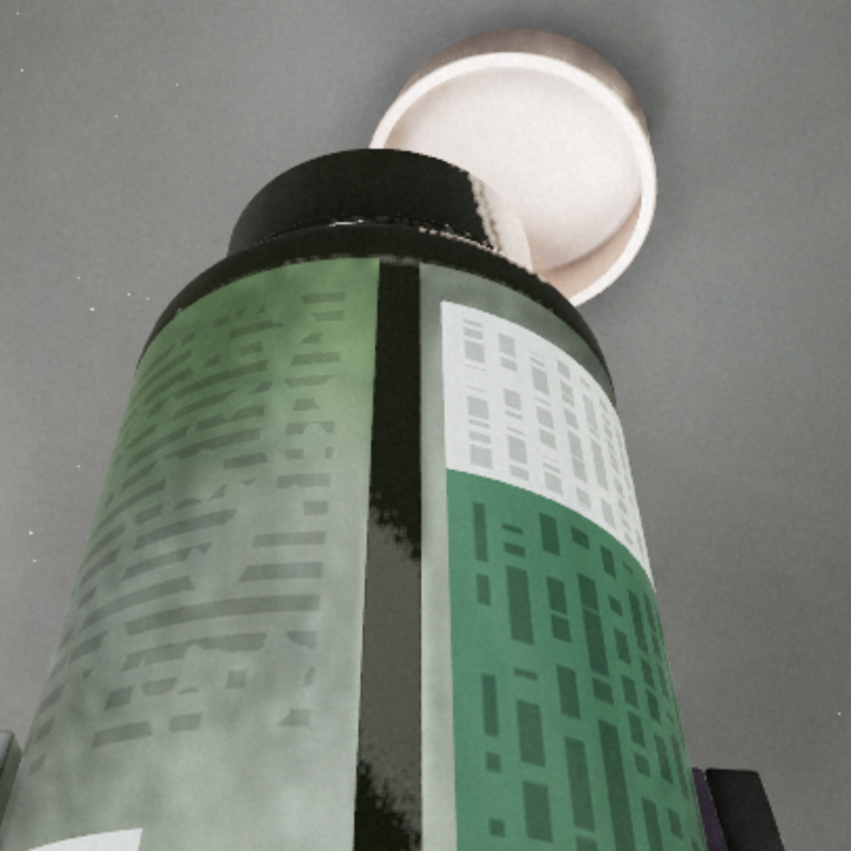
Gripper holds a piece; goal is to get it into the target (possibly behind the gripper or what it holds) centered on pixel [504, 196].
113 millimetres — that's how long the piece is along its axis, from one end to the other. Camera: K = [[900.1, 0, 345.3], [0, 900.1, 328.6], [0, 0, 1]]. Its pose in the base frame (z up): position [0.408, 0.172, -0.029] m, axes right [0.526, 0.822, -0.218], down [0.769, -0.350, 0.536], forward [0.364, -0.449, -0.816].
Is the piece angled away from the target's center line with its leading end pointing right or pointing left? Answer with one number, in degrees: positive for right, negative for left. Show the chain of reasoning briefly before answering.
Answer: Leading end at (378, 274)
50 mm back along its center line: (365, 551)
If it were straight, that would be at (295, 488)
The difference has a component of 82.8 px right
At about 8.56 px/mm, that's 82.8 / 8.56 = 9.7 mm
Its rear end leans asin(9.7 / 50) = 11° that way, so its leading end points left
Final answer: -11

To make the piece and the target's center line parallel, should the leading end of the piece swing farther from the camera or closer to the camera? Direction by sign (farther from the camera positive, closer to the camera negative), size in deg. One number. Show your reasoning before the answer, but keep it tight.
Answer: If it were straight, the piece would be seen about 31° from end-on
It's seen about 42° from end-on
Its rear end leans 42 - 31 = 11° farther from the camera, so its leading end points closer to the camera
Final answer: 11

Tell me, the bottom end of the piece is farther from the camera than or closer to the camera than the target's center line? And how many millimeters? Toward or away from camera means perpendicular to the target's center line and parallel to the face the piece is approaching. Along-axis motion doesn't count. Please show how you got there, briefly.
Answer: Leading end at (378, 274), target at (504, 196)
Gap along the axis ≈ 33.3 mm
Pushed straight in, it lands at (411, 188)
Its miss has a component of 16.3 px farther from the camera
Scale that way ≈ 4.91 px/mm
Offset = 16.3 / 4.91 = 3.3 mm
Final answer: Farther, 3.3 mm

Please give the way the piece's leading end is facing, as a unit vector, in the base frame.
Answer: [-0.26, -0.02, -0.97]

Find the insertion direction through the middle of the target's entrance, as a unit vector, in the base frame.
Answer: [0.00, 0.00, -1.00]

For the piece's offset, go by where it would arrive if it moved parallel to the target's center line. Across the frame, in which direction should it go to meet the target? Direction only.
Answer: right

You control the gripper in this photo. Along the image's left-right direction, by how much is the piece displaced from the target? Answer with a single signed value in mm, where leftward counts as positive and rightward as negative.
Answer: +17.1 mm

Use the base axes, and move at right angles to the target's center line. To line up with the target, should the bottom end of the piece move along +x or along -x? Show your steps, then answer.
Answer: Move right ≈ 17.1 mm, along [0.68, 0.73, 0.00]
Move farther from the camera ≈ -3.3 mm, along [0.73, -0.68, 0.00]
x: 17.1 × 0.68 + -3.3 × 0.73 = 9.2 mm
Final answer: +x
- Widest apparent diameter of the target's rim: 269 px
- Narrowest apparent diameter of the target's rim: 240 px
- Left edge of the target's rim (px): (376, 162)
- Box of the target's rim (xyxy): [374, 66, 642, 309]
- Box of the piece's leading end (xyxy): [228, 147, 530, 374]
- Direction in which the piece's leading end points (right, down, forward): [0.06, -0.71, 0.70]
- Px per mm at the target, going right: 5.4
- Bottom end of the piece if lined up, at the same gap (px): (488, 285)
